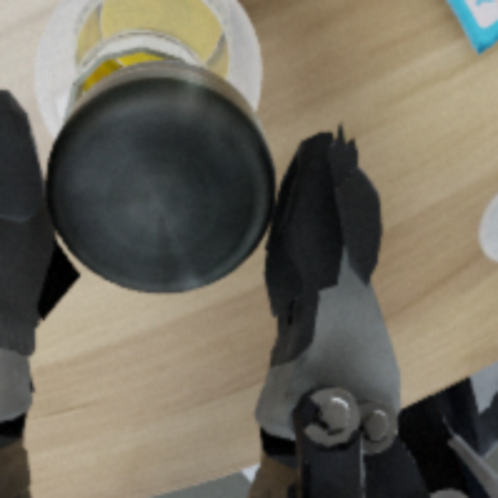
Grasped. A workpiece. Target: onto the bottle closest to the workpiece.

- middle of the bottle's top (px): [140, 123]
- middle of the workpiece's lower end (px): [163, 161]
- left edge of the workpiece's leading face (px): [61, 146]
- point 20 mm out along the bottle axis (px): [134, 153]
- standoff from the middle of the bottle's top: 18.3 mm
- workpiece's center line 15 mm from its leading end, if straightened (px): [161, 191]
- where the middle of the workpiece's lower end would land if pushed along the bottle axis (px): [165, 133]
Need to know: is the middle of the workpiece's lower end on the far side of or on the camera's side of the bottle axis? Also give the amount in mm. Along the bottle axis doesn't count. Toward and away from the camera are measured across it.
far side, 1.5 mm
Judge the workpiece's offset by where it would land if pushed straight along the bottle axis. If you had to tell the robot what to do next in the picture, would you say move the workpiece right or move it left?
I'd say move it left.
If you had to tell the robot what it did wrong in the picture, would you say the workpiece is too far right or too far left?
I'd say it's too far right.
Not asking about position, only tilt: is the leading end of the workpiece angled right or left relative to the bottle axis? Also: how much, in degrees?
right, 0.8°
